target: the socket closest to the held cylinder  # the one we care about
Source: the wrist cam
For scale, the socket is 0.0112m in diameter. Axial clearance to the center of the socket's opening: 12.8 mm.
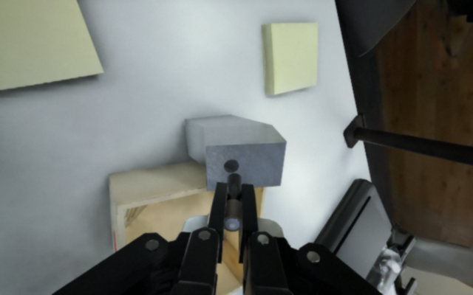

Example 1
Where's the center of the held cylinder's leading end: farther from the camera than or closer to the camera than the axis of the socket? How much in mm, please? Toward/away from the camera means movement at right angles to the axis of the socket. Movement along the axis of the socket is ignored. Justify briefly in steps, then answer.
Leading end at [234, 179], socket at [231, 166]
Gap along the axis ≈ 12.8 mm
Pushed straight in, it lands at [231, 170]
Its miss has a component of 3.7 px farther from the camera
Scale that way ≈ 1.15 px/mm
Offset = 3.7 / 1.15 = 3.2 mm
Final answer: 3.2 mm farther

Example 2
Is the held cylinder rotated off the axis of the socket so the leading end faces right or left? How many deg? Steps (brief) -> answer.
Leading end at [234, 179]
30 mm back along its center line: [233, 207]
If it were straight, that would be at [242, 209]
The difference has a component of 8.3 px left
At about 1.76 px/mm, that's 8.3 / 1.76 = 4.7 mm
Its tail end leans asin(4.7 / 30) = 9° that way, so its leading end points right
Final answer: 9° right

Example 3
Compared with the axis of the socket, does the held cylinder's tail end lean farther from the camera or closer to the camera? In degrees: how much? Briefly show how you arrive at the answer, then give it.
If it were straight, the held cylinder would be seen about 35° from end-on
It's seen about 31° from end-on
Its tail end leans 35 - 31 = 4° closer to the camera, so its leading end points farther from the camera
Final answer: 4° closer

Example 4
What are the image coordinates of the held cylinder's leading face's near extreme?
[232, 173]

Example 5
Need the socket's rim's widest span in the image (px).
15

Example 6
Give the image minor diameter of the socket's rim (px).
13

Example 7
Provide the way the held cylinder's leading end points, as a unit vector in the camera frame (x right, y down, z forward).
[0.02, -0.39, 0.92]
